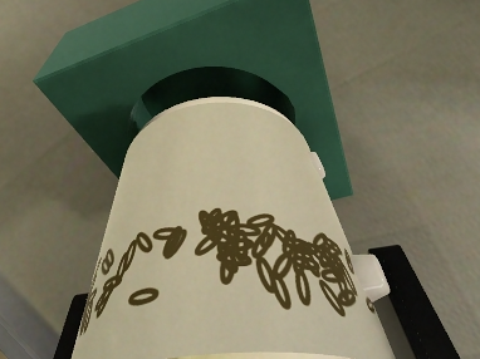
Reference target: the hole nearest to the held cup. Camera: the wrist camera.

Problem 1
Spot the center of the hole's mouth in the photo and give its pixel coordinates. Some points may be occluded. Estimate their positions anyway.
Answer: [212, 138]
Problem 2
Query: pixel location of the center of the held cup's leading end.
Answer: [216, 160]
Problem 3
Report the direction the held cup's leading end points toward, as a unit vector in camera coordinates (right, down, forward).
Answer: [-0.03, -0.66, 0.75]
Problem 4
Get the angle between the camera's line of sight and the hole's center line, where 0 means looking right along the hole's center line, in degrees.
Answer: 42
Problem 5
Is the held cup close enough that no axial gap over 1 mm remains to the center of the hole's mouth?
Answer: No
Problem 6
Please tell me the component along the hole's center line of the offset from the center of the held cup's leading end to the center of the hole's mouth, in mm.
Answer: 17.2
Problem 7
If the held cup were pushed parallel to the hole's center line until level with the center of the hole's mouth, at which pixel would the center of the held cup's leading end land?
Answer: [215, 128]
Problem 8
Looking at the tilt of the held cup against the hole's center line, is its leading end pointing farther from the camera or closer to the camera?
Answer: Closer
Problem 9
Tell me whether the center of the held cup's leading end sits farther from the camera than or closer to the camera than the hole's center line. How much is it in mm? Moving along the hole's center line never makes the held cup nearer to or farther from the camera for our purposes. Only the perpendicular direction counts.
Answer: 5.2 mm closer
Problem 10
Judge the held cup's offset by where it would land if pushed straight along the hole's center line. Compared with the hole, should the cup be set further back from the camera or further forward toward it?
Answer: Further back
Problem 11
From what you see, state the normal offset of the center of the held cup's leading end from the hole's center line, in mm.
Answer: 5.3
